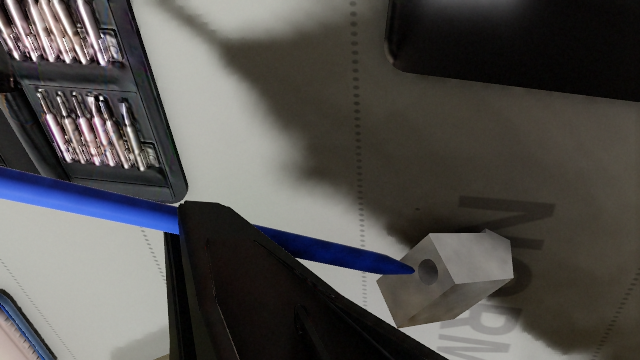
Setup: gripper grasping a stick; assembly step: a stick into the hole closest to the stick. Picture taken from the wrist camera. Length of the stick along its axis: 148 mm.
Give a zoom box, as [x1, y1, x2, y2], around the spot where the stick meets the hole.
[340, 210, 470, 340]
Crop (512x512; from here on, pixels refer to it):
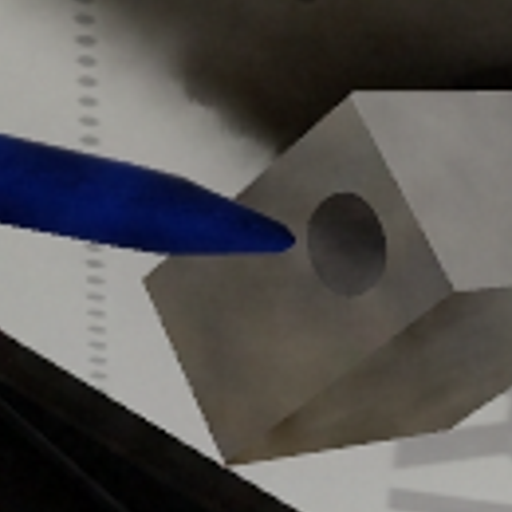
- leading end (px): [290, 240]
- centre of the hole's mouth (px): [346, 244]
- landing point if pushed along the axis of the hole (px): [330, 237]
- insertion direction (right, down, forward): [0.80, 0.06, 0.60]
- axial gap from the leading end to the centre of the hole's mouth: 4.6 mm
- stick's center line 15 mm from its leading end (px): [140, 208]

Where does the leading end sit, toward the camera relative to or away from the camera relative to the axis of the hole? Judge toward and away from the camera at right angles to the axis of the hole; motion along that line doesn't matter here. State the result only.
away

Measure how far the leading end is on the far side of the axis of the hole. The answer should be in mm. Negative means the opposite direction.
1.6

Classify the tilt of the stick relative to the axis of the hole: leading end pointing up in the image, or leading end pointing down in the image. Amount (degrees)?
down, 12.0 degrees
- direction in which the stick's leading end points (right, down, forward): [0.84, 0.25, 0.48]

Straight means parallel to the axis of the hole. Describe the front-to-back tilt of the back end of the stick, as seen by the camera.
Leaning away from the camera

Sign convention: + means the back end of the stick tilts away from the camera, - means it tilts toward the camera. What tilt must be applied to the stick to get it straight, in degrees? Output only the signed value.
-4.4
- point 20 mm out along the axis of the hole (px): [162, 258]

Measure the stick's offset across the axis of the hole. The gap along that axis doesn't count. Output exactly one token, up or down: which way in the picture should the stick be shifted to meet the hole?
down

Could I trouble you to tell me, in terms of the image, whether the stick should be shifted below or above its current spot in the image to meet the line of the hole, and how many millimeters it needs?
Below, 0.6 mm
